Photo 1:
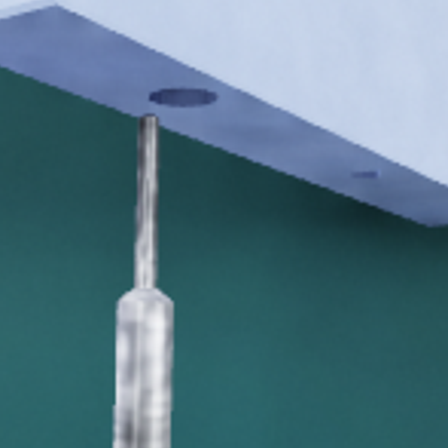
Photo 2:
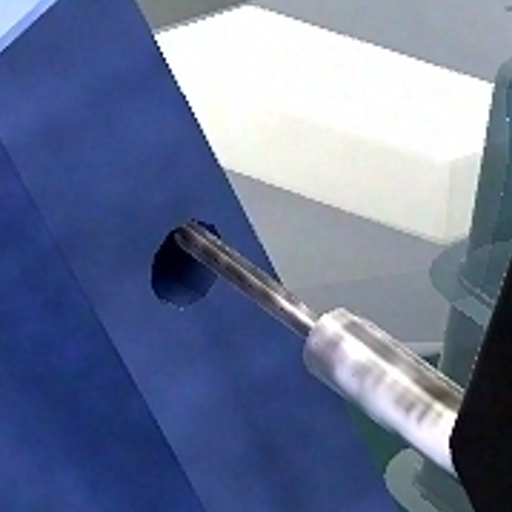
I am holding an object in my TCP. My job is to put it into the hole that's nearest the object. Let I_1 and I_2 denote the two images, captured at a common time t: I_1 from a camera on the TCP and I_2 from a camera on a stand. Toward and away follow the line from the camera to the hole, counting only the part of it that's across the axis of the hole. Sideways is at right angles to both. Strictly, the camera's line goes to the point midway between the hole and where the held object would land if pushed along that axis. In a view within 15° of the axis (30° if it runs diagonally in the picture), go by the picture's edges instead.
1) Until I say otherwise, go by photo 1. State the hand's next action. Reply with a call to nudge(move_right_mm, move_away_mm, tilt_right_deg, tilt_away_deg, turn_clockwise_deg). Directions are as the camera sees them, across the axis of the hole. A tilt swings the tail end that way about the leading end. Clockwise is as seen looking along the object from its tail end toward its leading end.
nudge(3.6, 4.6, 1, -8, 0)
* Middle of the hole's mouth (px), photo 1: (183, 97)
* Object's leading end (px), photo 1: (149, 114)
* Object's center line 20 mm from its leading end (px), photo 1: (145, 309)
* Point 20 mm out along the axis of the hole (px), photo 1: (182, 283)
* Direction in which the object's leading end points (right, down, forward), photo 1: [0.02, -1.00, 0.08]
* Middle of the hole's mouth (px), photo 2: (187, 264)
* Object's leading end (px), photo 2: (183, 230)
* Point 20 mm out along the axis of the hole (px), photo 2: (348, 348)
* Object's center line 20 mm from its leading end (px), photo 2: (339, 346)
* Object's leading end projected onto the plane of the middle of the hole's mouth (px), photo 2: (158, 218)
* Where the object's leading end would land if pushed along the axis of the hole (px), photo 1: (149, 85)
